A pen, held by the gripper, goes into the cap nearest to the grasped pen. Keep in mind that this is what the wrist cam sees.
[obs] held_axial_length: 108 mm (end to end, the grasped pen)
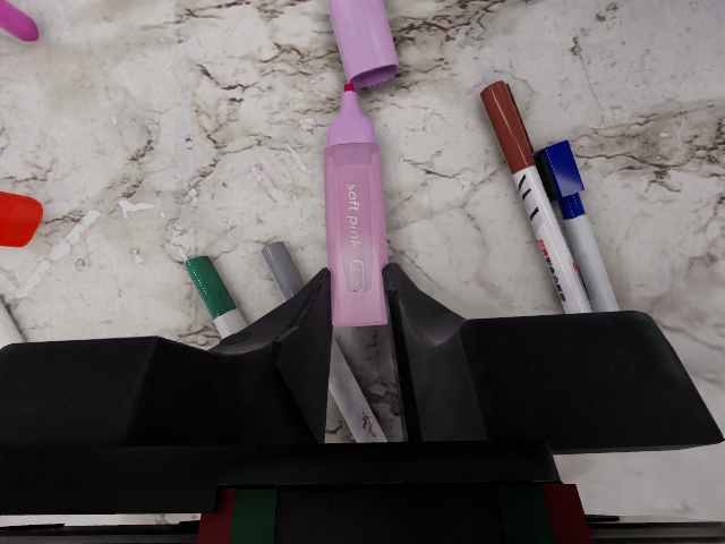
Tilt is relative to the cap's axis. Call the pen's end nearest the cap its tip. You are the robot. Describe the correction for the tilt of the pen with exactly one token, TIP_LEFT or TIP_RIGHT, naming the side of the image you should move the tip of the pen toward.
TIP_LEFT
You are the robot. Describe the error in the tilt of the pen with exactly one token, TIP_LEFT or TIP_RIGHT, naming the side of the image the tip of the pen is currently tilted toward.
TIP_RIGHT
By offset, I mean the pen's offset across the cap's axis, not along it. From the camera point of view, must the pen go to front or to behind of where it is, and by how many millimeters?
To behind, 3.3 mm
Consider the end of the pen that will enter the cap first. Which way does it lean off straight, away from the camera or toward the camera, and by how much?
Away from the camera, 9°
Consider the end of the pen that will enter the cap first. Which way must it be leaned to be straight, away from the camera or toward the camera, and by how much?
Toward the camera, 9°
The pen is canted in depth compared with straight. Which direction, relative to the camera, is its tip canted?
Away from the camera
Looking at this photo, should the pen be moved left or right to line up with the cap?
It should be moved right.
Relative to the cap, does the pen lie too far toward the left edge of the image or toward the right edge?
It lies too far toward the left edge.
